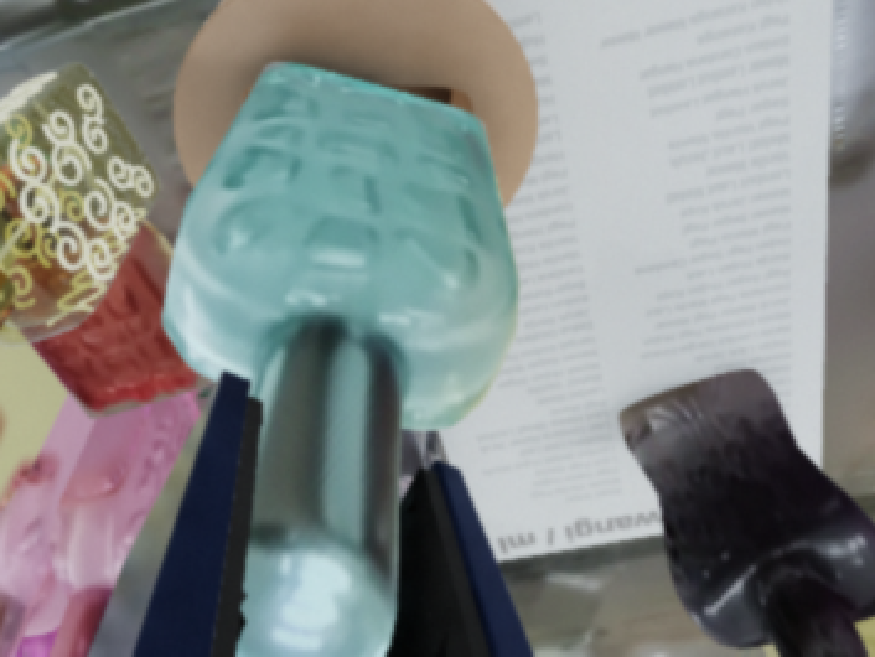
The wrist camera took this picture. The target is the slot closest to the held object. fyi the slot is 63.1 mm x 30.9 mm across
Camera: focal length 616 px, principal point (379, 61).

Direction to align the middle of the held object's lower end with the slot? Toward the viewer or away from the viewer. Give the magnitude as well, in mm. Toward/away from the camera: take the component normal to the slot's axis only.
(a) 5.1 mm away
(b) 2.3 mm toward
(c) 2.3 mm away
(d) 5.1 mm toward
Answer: a
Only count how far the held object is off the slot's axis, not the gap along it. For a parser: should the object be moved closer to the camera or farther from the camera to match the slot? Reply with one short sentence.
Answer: It should be moved farther from the camera.
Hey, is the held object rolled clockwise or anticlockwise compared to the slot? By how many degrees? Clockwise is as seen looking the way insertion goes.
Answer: 14 deg clockwise
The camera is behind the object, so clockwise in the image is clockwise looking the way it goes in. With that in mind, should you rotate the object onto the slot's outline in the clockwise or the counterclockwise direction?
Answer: Rotate it in the counterclockwise direction.
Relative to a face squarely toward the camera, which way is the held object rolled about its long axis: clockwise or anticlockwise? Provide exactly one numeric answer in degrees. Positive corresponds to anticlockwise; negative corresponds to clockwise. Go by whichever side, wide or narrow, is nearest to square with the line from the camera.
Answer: -8
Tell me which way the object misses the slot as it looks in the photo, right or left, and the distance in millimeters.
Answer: Right, 2.5 millimeters
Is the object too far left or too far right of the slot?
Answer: right
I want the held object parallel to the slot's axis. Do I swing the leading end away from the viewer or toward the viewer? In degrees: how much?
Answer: 1 deg toward
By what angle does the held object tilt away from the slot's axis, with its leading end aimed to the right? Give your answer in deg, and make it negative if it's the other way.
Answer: +4
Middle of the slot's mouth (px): (356, 134)
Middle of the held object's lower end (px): (366, 128)
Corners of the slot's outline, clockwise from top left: (239, 80), (475, 87), (464, 184), (245, 179)
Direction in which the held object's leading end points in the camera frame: [0.05, -0.37, 0.93]
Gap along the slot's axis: 5.6 mm
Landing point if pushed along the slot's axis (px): (366, 118)
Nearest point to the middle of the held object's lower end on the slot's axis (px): (356, 145)
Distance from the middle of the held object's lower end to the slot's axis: 5.7 mm
